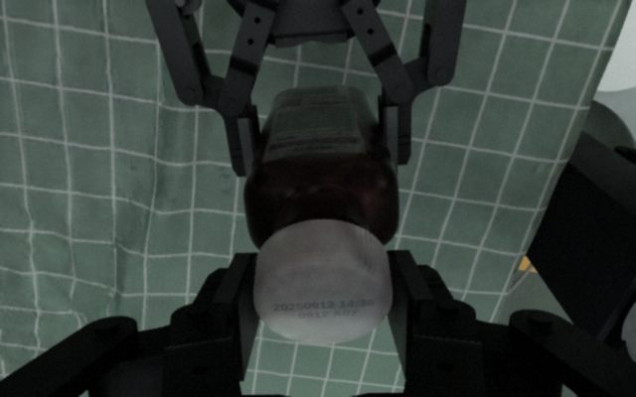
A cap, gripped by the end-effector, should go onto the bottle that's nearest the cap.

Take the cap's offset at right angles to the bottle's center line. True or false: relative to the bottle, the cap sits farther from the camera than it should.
False
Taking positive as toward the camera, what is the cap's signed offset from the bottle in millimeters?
+2.9 mm
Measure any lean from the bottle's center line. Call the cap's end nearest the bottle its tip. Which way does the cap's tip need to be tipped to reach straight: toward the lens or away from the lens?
Away from the lens, by 14.1°.
